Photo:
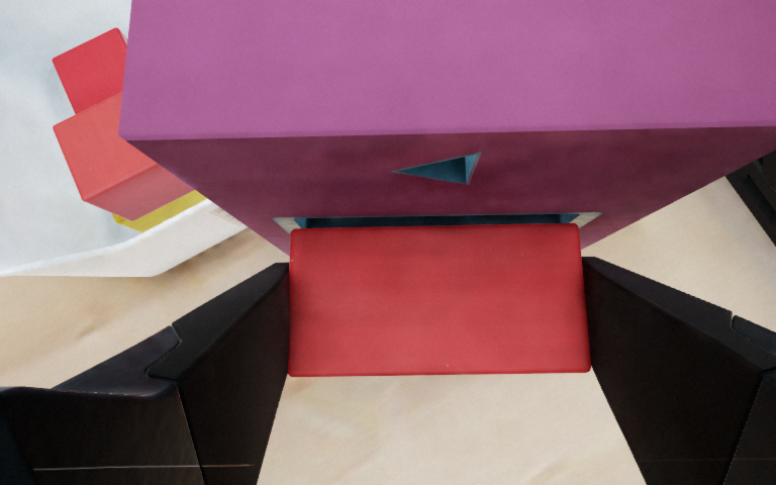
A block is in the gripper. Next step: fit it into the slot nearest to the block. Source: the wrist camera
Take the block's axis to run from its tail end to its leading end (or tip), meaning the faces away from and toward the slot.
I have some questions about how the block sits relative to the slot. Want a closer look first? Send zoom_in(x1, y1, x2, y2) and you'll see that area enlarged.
zoom_in(160, 5, 640, 485)
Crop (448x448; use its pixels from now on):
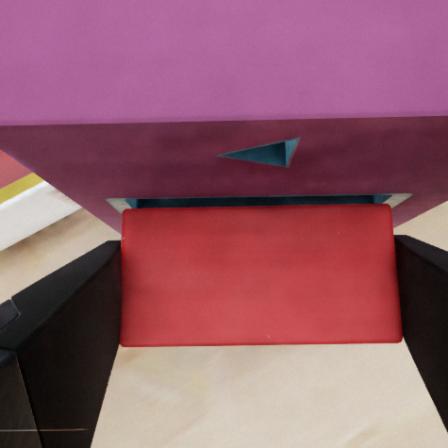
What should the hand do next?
Move the block 2 mm to the far side. Then slide it straight in.
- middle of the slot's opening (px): [255, 204]
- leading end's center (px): [253, 211]
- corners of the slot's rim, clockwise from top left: [123, 199], [394, 194], [373, 209], [137, 213]
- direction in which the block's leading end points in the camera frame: [-0.02, -0.98, 0.19]
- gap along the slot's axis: 2 mm
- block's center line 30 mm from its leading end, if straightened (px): [257, 341]
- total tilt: 1°
